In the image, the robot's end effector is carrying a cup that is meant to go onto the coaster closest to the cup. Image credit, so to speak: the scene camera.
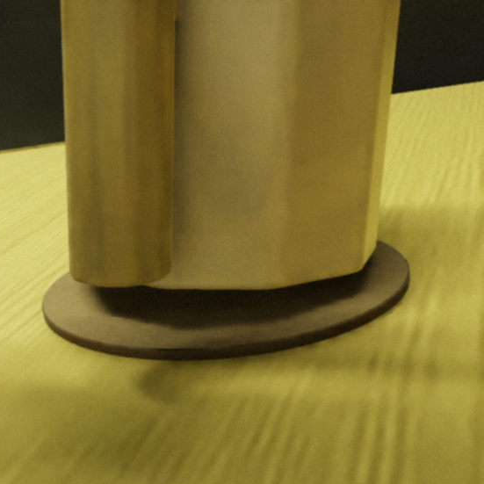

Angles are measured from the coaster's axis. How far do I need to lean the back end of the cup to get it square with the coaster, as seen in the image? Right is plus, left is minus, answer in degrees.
-7°

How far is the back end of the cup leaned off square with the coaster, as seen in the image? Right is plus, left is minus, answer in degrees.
7°

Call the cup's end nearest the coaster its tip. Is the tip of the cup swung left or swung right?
It's swung left.

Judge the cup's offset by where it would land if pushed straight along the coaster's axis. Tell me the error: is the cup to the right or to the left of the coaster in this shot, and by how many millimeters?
To the right, 2.2 millimeters

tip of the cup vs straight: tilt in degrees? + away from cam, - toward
-4°

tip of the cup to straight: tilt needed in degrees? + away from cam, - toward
+4°
